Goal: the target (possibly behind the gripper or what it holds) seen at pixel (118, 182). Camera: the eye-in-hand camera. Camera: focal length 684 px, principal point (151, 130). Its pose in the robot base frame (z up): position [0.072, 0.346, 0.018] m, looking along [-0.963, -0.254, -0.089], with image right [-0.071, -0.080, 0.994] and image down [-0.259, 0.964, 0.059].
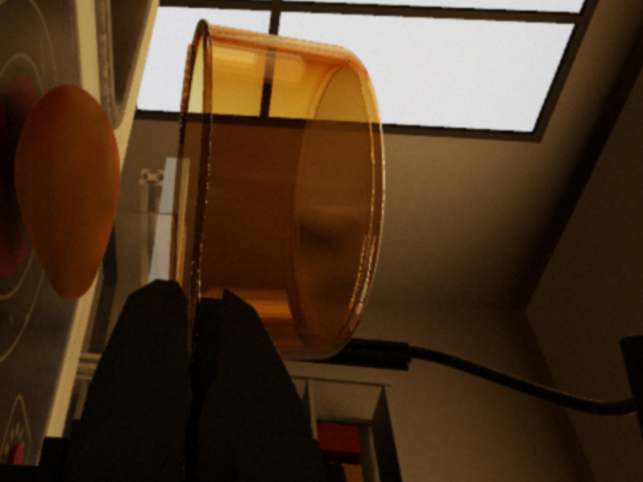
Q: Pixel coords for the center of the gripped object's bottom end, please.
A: (183, 187)

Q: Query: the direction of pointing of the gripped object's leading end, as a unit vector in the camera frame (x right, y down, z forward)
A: [-1.00, -0.09, -0.01]

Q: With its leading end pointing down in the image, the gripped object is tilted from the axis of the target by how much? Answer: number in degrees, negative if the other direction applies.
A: -1

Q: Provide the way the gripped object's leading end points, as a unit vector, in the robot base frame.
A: [0.11, 0.00, -0.99]

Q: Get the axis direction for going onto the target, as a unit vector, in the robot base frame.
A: [0.00, 0.00, -1.00]

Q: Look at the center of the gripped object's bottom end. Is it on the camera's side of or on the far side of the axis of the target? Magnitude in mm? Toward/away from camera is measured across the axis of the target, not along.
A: Unclear from this view: somewhere between 4.0 mm to the far side and 15.0 mm to the far side. A closer look or another angle would help.

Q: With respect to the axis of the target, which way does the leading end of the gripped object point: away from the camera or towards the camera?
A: Towards

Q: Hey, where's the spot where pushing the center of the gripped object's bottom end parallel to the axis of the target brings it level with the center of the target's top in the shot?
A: (121, 183)

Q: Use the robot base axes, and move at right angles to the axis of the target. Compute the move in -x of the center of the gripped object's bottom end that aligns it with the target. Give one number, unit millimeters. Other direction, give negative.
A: -5.6

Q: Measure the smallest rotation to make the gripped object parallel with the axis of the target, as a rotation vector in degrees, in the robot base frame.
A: [0, 6, 0]

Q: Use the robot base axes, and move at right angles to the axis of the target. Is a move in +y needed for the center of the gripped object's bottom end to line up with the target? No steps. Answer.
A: Yes

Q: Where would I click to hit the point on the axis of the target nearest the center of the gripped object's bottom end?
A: (182, 187)
